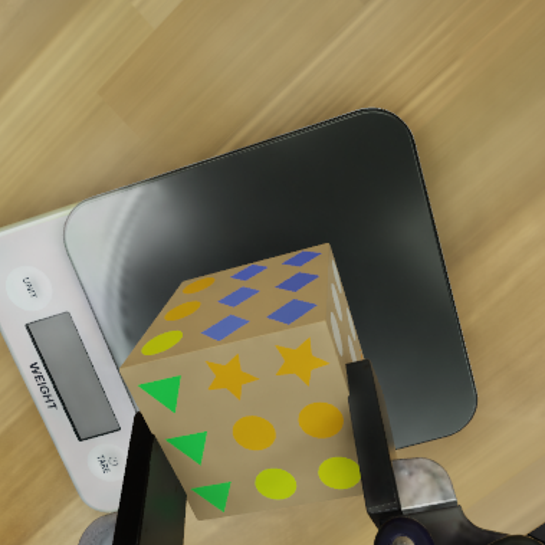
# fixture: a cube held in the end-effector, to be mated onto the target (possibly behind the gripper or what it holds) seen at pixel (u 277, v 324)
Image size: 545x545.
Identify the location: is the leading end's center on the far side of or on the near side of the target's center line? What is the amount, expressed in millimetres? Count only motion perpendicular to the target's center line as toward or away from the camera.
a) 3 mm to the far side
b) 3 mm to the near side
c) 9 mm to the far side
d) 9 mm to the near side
d

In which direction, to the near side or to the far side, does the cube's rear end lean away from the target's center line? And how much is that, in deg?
Far side, 10°

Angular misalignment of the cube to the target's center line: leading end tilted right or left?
Right

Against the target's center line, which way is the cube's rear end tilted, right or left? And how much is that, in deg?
Left, 2°

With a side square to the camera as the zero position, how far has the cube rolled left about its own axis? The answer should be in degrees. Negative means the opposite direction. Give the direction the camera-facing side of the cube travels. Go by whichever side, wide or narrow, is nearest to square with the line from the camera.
+29
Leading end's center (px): [278, 328]
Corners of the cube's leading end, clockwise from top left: [182, 281], [329, 242], [368, 373], [234, 401]
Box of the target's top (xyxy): [46, 94, 487, 509]
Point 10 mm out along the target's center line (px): [275, 333]
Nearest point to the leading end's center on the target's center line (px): [273, 349]
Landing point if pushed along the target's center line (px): [281, 306]
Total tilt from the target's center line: 10°
